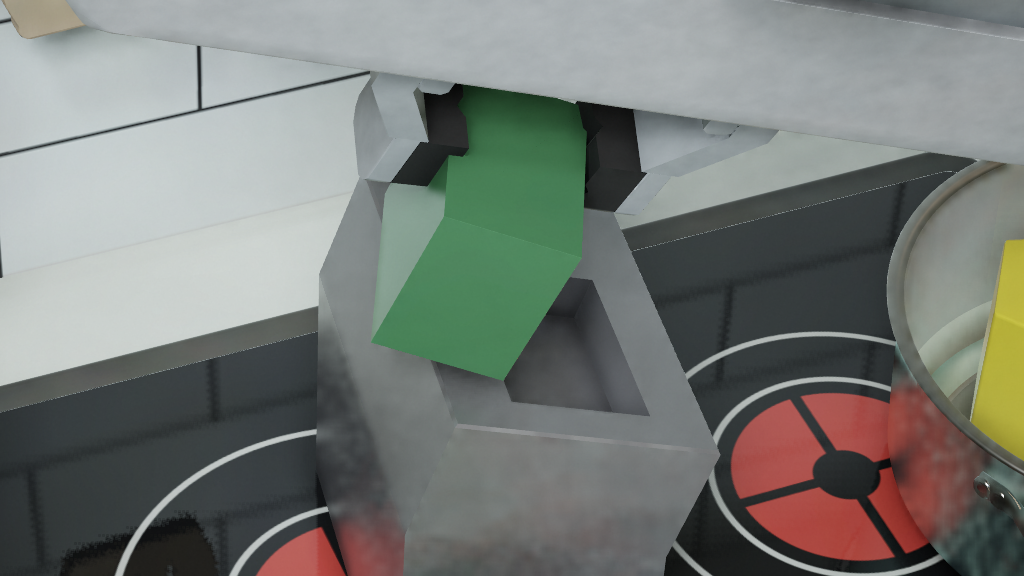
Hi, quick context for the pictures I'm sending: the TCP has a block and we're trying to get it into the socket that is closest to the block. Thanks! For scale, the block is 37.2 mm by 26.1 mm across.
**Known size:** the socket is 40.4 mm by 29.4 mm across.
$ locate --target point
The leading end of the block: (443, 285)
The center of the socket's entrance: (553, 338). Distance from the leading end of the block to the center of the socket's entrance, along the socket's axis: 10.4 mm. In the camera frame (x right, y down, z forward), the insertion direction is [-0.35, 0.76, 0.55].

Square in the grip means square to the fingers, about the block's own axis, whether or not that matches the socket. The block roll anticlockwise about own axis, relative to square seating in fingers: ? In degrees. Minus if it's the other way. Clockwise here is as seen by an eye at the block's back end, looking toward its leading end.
-12

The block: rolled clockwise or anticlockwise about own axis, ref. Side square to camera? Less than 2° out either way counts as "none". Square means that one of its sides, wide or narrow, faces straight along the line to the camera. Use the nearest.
Anticlockwise

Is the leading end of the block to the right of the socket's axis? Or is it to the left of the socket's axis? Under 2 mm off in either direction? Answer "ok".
Left

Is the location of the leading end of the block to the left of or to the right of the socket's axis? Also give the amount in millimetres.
Left, 23.3 mm

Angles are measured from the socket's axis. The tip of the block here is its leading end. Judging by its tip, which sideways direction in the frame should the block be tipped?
Right

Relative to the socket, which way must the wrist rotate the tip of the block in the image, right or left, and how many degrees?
Right, 5 degrees

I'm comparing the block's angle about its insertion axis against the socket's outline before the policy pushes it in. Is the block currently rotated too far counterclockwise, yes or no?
No.

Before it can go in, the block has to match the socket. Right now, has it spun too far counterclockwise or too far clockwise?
clockwise

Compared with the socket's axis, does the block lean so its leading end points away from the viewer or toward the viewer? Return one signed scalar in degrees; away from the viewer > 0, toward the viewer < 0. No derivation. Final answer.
12

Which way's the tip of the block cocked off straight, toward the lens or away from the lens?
Away

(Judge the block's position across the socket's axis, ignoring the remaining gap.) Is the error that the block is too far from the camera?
No

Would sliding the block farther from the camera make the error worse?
No

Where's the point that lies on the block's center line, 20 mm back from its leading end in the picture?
(482, 220)

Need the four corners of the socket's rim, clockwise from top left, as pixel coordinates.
(458, 263), (592, 280), (650, 416), (511, 401)

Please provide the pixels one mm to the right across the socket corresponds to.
5.2

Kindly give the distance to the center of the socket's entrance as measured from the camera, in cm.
62.1 cm

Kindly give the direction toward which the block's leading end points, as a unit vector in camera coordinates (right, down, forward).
[-0.37, 0.60, 0.71]
